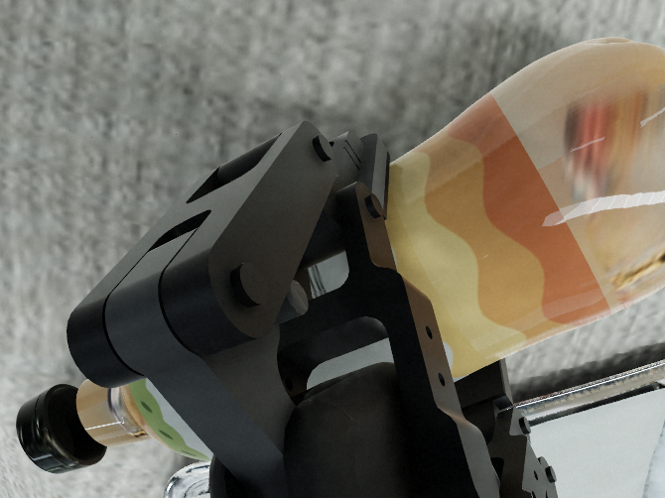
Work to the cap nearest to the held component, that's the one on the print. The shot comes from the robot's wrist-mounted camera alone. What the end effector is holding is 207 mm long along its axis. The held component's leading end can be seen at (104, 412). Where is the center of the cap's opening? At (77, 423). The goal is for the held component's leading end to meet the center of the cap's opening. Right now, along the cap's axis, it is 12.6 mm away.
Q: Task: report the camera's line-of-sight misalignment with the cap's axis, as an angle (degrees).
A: 49 degrees
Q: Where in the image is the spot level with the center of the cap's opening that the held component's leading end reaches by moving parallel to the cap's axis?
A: (80, 422)
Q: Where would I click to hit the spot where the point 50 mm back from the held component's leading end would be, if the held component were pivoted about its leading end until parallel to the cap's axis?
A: (215, 360)
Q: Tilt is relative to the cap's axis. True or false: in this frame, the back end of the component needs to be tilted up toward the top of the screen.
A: True
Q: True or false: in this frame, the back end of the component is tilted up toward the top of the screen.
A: False
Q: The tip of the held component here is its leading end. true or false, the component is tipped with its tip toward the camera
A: false
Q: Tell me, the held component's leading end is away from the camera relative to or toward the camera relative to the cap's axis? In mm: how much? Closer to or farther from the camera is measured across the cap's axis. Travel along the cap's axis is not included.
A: away, 1.9 mm
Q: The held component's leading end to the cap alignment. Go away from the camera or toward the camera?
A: toward
